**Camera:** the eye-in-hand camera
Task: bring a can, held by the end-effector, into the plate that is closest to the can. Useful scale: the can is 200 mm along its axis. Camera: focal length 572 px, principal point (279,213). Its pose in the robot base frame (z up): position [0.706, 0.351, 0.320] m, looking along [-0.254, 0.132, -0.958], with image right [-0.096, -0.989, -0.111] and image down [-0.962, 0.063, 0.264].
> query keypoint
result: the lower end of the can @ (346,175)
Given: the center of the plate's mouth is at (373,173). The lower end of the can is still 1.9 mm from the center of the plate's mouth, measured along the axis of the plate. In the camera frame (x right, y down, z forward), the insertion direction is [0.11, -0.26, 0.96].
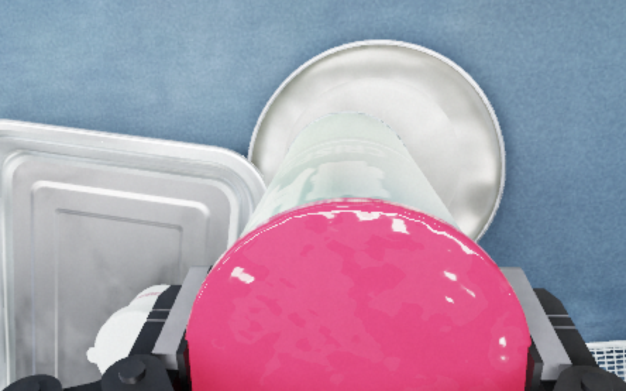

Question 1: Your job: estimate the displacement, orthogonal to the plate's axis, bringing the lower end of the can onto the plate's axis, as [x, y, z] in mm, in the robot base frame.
[-0.6, -14.4, 0.0]
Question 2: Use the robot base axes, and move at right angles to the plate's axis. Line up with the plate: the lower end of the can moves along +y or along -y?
-y
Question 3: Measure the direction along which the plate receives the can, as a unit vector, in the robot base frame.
[0.00, 0.00, -1.00]
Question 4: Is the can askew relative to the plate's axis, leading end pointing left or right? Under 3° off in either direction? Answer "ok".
ok
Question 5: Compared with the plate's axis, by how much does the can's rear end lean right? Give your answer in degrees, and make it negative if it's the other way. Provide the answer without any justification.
0
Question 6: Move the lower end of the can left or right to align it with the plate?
Right
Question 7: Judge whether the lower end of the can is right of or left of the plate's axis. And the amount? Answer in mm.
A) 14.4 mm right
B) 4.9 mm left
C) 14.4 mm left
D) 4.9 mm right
C
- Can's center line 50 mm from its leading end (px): (347,197)
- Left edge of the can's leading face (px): (282,173)
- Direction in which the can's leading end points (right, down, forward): [0.11, -0.26, 0.96]
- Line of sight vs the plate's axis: 12°
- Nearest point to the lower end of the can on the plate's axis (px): (373,174)
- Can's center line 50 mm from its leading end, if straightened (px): (346,197)
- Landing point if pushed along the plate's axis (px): (346,174)
